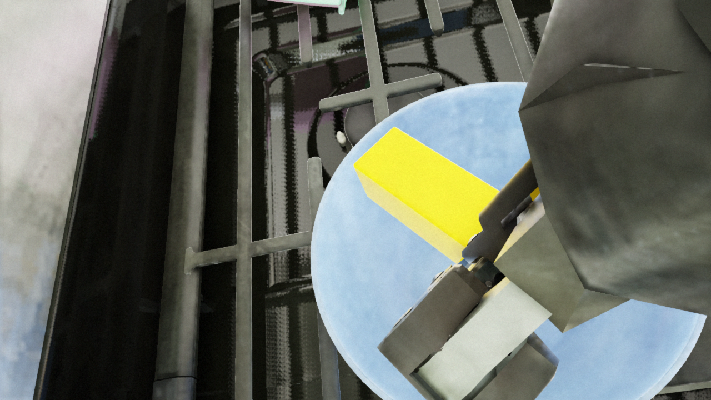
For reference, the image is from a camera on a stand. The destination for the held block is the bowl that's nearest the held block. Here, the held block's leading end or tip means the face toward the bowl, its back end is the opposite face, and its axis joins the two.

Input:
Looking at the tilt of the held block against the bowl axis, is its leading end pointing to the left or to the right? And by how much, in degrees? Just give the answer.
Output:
4 degrees right
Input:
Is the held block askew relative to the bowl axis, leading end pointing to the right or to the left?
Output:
right
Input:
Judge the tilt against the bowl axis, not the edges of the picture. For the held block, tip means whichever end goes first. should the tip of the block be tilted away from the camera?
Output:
yes
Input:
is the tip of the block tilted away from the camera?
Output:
no
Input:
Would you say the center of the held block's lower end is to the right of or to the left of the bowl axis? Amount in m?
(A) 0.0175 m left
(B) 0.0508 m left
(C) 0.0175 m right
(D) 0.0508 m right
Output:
A
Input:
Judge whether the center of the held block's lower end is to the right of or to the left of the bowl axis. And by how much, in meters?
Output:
0.0175 m left
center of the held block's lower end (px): (450, 223)
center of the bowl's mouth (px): (492, 234)
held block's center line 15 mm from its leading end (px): (446, 204)
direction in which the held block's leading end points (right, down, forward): [0.27, 0.54, 0.80]
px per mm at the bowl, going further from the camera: 2.1
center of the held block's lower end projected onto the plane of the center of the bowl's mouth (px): (452, 235)
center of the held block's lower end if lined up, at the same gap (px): (492, 221)
